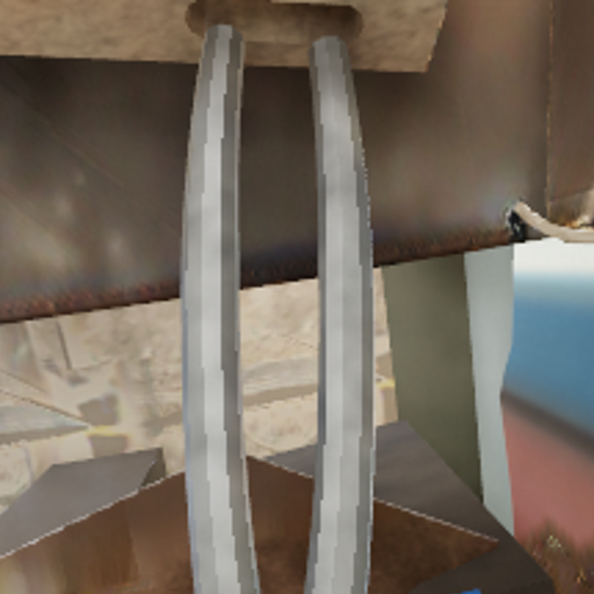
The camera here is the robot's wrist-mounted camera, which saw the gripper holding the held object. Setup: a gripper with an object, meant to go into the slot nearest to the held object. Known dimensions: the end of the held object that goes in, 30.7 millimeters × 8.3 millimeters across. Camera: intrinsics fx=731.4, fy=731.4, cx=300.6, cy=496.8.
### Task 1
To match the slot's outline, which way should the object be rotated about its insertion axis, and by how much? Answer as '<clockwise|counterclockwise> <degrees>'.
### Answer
counterclockwise 4.9
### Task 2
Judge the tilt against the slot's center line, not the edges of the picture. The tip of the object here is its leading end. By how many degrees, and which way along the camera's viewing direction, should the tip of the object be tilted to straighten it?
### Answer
3.2° toward the camera
